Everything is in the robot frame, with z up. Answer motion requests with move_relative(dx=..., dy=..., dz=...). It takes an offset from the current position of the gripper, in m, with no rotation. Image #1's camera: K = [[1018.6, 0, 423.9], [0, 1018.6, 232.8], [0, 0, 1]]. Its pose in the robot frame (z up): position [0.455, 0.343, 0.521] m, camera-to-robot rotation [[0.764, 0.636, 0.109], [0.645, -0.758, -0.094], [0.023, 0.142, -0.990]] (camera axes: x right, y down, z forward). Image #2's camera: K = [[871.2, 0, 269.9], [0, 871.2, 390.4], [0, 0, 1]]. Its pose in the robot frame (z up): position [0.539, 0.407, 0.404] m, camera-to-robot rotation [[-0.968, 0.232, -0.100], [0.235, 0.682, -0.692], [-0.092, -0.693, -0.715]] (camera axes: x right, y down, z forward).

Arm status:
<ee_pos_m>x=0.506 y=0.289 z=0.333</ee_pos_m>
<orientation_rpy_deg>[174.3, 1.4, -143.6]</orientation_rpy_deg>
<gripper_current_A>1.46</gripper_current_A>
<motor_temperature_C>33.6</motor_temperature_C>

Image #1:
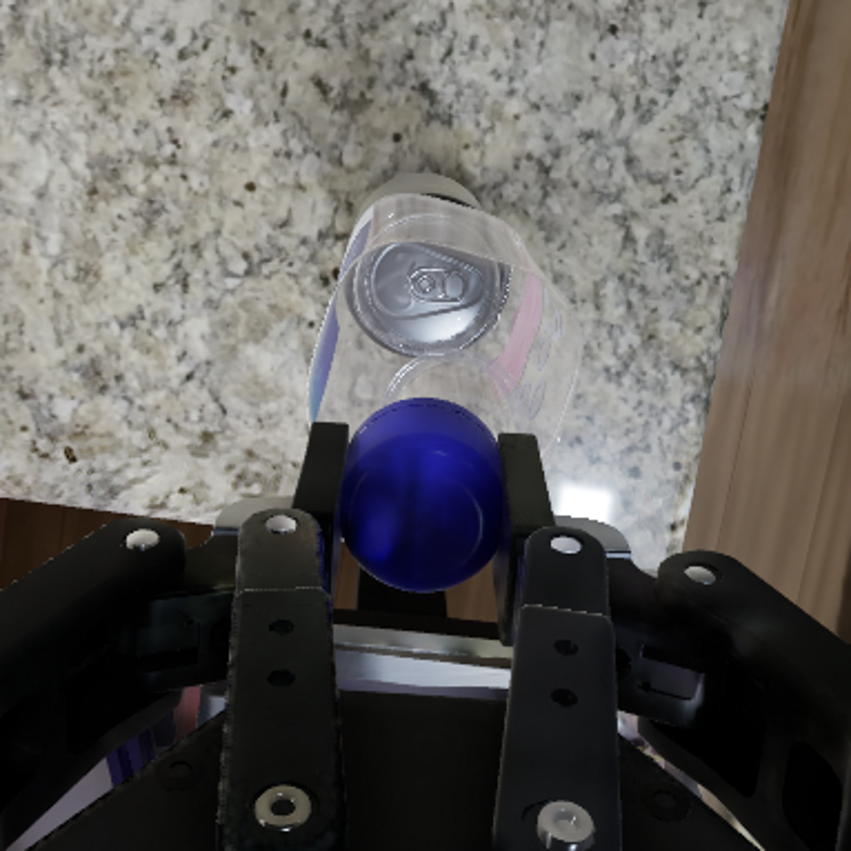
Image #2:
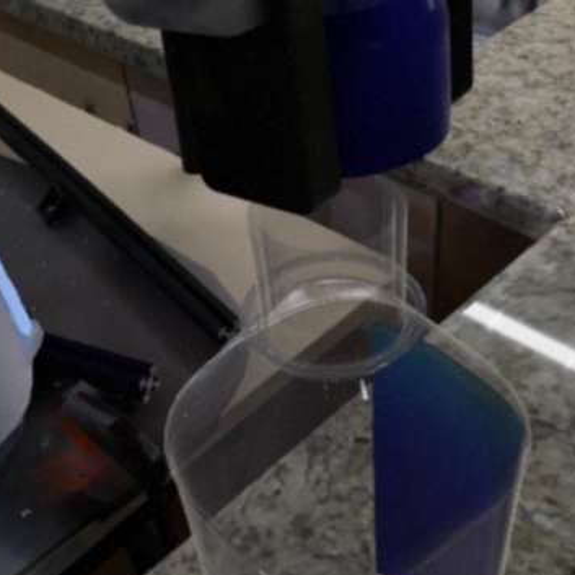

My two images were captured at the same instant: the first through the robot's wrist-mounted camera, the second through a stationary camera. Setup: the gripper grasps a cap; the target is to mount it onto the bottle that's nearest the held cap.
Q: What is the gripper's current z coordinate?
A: 0.333
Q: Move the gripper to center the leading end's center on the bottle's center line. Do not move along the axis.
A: move_relative(dx=0.005, dy=0.005, dz=0.000)
